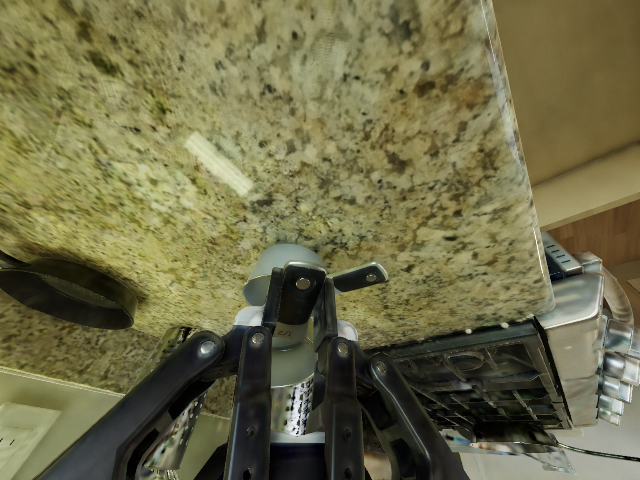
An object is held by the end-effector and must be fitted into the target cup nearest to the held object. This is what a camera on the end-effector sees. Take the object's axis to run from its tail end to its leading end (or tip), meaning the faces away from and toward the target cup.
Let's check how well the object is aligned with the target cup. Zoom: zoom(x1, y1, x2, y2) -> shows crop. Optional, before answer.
zoom(210, 260, 390, 440)
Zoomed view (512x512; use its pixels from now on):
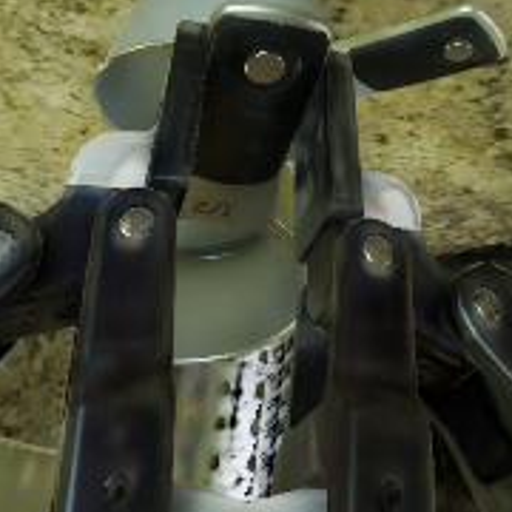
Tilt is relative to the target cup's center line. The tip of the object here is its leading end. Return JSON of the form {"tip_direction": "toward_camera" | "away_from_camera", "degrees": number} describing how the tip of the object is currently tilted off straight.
{"tip_direction": "away_from_camera", "degrees": 15}
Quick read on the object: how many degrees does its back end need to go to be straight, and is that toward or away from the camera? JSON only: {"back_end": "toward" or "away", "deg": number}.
{"back_end": "away", "deg": 15}
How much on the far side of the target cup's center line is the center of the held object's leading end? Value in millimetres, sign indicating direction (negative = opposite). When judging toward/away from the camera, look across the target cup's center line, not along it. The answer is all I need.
1
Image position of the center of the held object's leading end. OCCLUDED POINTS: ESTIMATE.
(194, 193)
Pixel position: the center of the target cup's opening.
(212, 115)
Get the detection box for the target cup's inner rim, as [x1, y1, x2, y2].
[95, 44, 327, 170]
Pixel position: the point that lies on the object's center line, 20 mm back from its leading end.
(189, 250)
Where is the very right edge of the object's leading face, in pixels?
(293, 202)
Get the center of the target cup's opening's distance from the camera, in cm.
23.0 cm
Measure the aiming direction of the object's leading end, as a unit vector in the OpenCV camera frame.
[-0.08, -0.51, 0.86]
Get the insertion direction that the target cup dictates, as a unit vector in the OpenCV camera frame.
[0.08, -0.69, 0.72]
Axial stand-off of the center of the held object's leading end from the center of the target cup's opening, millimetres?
28 mm
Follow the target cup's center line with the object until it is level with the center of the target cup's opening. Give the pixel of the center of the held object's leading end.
(212, 116)
